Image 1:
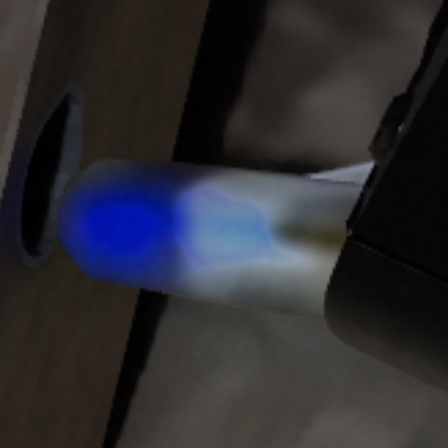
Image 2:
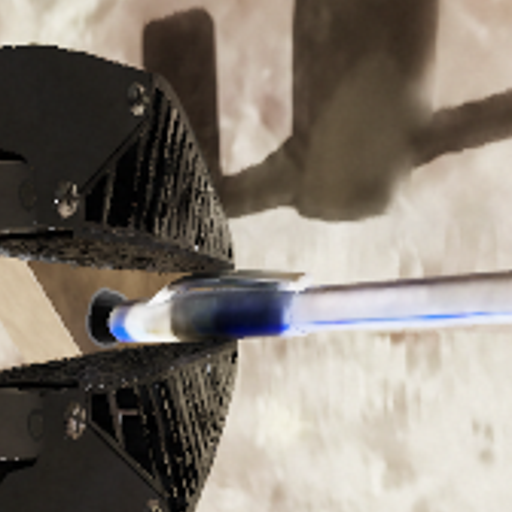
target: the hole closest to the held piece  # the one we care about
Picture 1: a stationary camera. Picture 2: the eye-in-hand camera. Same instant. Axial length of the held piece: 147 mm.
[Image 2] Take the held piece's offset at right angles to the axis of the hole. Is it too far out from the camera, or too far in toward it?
Too far out from the camera, 2 mm.

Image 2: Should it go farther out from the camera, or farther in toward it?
Farther in toward the camera, 2 mm.

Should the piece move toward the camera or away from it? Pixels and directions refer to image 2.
toward

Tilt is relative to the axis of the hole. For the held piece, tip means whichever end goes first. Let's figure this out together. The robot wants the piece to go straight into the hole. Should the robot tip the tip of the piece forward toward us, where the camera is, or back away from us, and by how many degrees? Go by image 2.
Forward toward us, 7.3 degrees.

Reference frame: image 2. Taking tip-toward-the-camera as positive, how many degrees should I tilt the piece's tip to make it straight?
7.3 degrees

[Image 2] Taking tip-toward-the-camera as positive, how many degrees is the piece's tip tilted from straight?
-7.3 degrees
